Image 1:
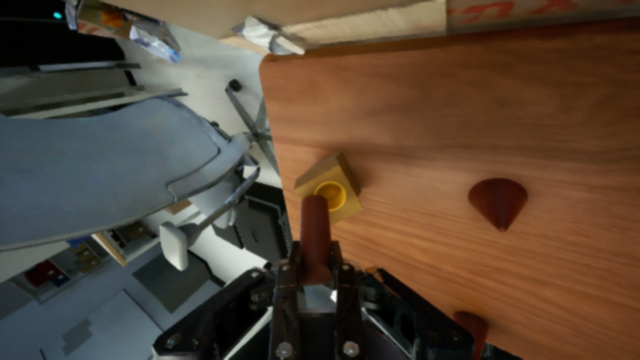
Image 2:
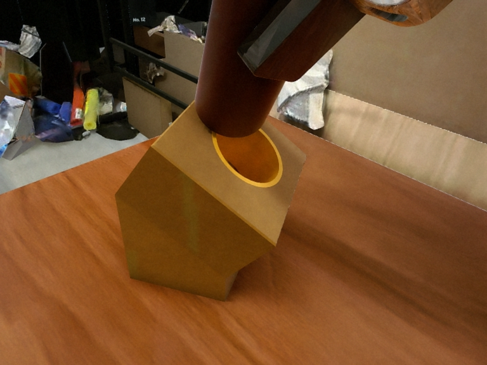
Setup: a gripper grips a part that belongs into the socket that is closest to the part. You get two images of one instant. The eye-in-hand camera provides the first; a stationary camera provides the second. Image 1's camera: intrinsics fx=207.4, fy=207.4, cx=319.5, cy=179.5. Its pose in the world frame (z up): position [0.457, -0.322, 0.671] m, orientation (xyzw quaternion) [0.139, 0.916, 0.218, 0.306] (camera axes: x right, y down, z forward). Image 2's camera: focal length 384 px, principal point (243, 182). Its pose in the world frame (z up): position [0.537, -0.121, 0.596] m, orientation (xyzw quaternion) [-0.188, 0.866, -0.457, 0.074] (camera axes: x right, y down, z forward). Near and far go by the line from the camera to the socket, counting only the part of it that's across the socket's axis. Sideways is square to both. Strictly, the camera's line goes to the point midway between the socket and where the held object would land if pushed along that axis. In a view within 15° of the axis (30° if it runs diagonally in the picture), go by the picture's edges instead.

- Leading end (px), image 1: (314, 203)
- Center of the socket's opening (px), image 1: (329, 196)
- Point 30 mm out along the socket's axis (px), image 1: (333, 210)
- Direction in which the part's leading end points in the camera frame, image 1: [-0.04, -0.72, 0.70]
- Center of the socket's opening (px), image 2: (249, 149)
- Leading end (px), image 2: (231, 105)
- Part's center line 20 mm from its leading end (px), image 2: (243, 70)
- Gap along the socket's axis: 7.0 mm
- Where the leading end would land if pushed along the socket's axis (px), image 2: (221, 117)
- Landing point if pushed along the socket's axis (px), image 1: (314, 200)
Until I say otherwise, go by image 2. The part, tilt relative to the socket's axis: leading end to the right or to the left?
Right
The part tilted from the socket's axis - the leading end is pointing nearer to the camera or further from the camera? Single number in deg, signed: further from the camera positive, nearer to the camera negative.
+25.0
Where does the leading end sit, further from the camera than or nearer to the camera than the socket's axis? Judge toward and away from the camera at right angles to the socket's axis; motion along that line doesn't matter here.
Further
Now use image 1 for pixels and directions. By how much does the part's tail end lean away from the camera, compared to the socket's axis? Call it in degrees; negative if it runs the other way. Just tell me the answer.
+26.8
